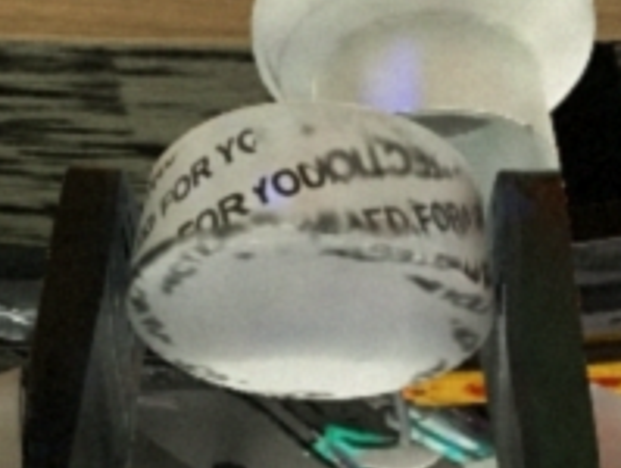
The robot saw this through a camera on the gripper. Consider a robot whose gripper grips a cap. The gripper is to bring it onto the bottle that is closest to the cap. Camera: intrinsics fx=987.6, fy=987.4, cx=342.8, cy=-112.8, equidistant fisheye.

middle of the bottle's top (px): [432, 182]
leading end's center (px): [314, 199]
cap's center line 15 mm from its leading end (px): [309, 311]
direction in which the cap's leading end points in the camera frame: [0.02, -0.59, 0.80]
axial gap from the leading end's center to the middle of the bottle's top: 0.004 m
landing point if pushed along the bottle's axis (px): [315, 172]
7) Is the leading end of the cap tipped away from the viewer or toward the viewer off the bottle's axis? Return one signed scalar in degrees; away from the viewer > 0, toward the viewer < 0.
5
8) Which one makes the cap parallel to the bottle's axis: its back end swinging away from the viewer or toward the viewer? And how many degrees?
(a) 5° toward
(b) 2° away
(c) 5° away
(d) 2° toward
c
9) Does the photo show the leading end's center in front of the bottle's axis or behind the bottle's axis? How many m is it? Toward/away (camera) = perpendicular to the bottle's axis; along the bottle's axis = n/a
in front, 0.003 m
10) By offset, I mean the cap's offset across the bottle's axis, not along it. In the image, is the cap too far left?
Yes
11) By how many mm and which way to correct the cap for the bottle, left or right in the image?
14 mm right
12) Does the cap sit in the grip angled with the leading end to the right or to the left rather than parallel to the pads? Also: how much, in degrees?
0°
